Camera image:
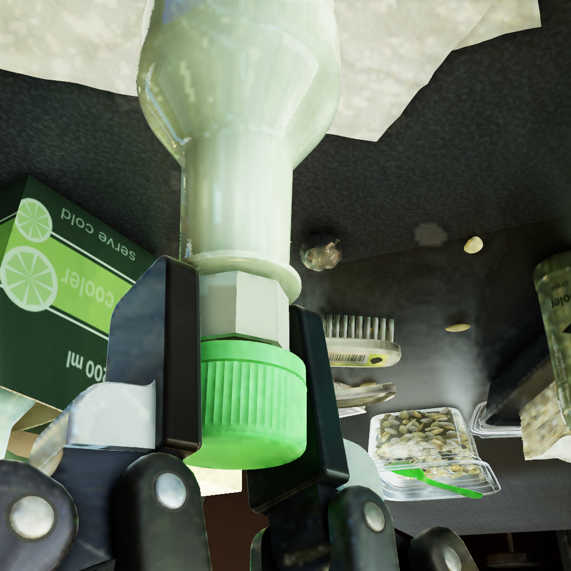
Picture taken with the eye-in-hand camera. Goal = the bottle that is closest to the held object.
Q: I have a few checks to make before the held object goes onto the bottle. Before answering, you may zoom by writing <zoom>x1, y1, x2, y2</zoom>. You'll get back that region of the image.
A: <zoom>130, 270, 360, 500</zoom>
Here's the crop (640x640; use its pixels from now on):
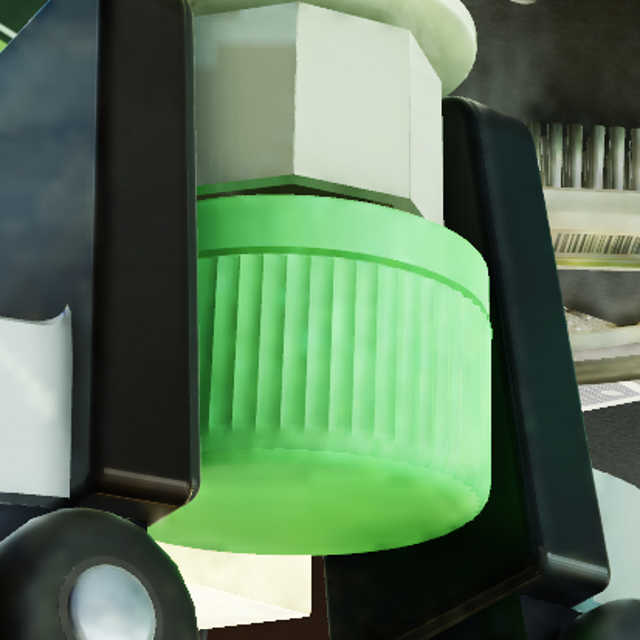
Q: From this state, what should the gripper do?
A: It's lined up and straight, so slide it straight on.
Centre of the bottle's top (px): (285, 239)
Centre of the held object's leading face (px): (290, 273)
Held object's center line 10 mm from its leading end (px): (284, 421)
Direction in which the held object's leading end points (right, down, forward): [0.00, -0.88, 0.48]
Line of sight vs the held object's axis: 68.6°
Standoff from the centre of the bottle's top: 2.2 mm
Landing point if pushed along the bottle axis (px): (291, 242)
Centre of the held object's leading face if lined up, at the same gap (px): (284, 270)
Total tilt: 0.6°
